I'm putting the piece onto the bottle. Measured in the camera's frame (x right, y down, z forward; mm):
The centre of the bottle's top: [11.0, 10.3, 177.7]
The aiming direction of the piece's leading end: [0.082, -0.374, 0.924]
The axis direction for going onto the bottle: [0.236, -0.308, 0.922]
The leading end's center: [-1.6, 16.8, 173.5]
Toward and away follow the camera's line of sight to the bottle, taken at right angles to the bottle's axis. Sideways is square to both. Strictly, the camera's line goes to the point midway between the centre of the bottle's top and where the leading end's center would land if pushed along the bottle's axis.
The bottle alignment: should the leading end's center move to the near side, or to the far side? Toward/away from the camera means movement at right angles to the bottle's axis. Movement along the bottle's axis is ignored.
Near side
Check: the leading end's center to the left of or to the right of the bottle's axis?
Left
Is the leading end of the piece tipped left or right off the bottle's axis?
Left
